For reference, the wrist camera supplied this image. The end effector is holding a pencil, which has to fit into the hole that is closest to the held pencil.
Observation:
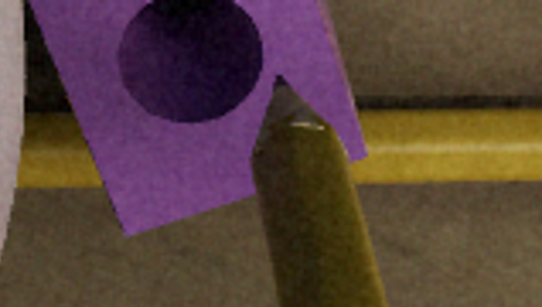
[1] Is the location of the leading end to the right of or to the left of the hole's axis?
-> Right
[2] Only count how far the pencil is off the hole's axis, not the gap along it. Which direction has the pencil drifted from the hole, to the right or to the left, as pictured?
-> It has drifted to the right.
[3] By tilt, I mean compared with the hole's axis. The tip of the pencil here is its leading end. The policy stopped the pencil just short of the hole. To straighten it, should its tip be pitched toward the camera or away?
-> Its tip should be pitched toward the camera.
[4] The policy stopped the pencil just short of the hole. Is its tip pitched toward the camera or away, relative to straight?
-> Its tip is pitched away from the camera.
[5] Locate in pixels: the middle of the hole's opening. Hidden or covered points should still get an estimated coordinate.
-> [190, 57]
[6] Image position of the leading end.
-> [279, 77]
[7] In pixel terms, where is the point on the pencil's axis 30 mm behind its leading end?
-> [319, 244]
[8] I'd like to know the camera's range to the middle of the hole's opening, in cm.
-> 21.4 cm
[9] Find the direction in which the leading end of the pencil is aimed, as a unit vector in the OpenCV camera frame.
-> [-0.10, -0.57, 0.82]
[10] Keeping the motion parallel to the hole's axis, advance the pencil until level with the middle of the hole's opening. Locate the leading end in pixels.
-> [271, 45]
